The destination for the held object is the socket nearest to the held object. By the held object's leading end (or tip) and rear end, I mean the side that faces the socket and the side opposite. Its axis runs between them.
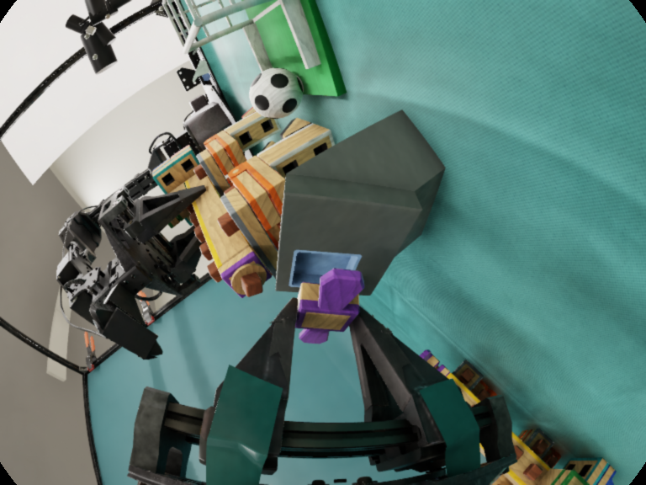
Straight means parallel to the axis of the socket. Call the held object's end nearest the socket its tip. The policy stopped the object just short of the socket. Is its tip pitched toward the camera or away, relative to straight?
Its tip is pitched toward the camera.

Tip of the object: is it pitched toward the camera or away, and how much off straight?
Toward, 3°

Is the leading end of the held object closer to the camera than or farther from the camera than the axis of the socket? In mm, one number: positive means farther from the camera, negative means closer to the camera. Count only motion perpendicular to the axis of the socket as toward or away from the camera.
6.4

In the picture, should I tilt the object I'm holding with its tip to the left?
Yes

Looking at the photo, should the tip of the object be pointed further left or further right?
It should be pointed further left.
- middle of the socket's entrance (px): (322, 272)
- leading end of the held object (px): (325, 296)
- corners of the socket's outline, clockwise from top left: (297, 251), (358, 256), (343, 288), (291, 285)
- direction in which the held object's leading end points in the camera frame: [0.02, -0.79, 0.61]
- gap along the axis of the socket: 13.1 mm
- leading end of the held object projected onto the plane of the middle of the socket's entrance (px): (323, 277)
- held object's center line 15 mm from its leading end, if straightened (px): (326, 320)
